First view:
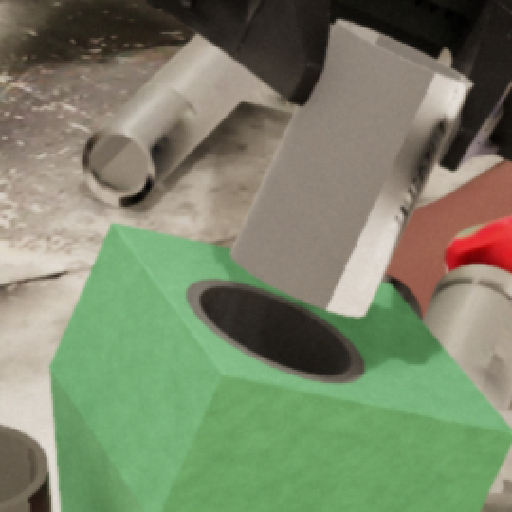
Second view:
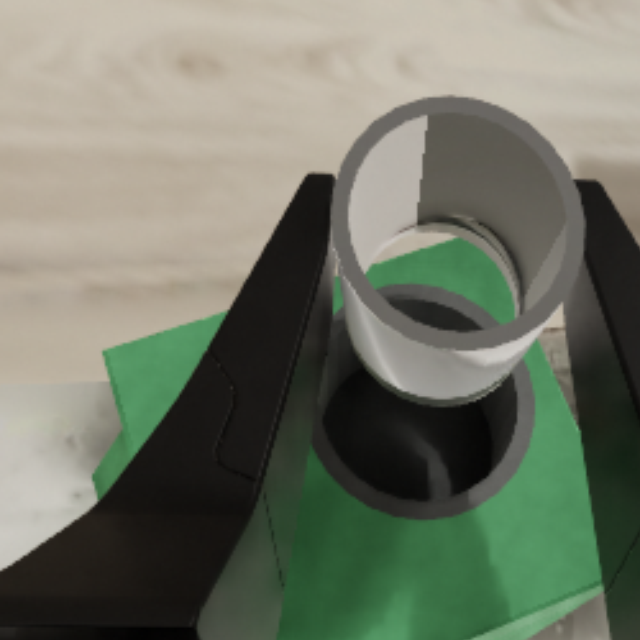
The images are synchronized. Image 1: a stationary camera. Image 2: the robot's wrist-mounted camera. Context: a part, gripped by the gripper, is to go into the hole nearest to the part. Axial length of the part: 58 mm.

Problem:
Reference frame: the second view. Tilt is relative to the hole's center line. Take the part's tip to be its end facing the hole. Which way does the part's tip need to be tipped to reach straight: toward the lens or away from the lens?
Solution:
Toward the lens, by 10°.
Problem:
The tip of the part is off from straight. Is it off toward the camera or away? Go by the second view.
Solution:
away
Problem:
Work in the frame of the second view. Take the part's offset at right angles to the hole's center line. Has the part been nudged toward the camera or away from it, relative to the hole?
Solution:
Away from it
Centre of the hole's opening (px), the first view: (276, 330)
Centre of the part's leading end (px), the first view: (297, 285)
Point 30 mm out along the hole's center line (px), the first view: (327, 216)
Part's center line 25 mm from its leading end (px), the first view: (343, 184)
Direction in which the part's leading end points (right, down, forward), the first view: [-0.41, 0.90, 0.15]
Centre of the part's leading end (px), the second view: (436, 311)
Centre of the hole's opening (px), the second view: (417, 395)
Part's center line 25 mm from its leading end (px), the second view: (443, 278)
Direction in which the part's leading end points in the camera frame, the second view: [-0.05, 0.30, 0.95]
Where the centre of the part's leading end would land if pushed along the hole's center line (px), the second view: (428, 341)
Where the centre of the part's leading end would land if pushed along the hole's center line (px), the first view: (270, 346)
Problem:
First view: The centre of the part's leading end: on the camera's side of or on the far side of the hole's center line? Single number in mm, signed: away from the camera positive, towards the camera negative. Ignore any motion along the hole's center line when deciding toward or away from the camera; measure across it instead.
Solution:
-11
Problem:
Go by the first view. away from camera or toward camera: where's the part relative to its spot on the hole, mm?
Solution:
toward camera, 11 mm
